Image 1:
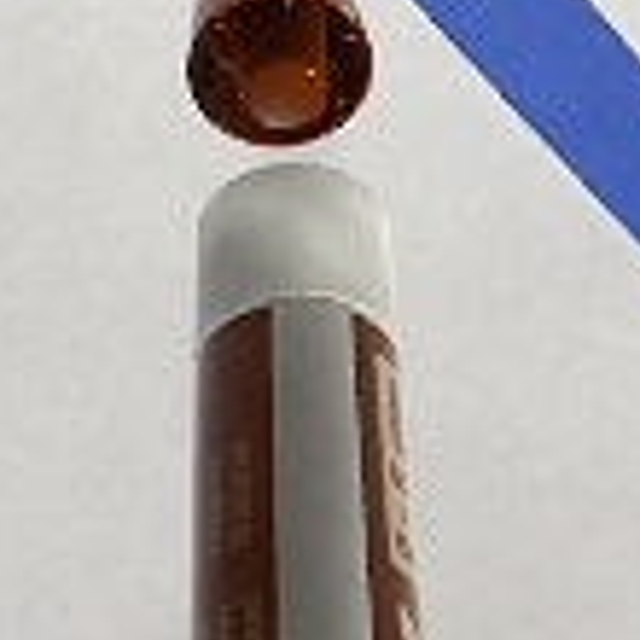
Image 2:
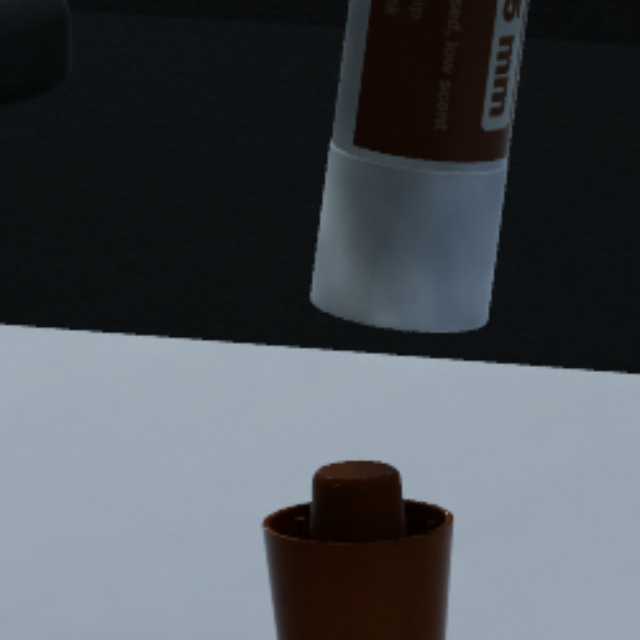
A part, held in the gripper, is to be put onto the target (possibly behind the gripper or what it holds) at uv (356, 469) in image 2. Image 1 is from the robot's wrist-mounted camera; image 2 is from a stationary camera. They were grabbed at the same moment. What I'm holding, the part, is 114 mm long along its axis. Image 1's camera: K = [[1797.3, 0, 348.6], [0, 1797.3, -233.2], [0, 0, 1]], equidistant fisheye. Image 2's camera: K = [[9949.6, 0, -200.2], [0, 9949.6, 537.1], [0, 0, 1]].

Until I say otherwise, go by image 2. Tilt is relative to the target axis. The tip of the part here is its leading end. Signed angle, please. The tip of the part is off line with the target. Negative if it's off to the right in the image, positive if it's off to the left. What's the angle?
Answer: 8.9°
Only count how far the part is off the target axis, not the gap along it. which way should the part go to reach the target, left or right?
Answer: left
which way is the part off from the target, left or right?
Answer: right
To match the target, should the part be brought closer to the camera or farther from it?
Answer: Closer
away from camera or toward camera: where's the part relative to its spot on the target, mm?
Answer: away from camera, 1.7 mm
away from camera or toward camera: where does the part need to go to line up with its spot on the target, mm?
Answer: toward camera, 1.7 mm
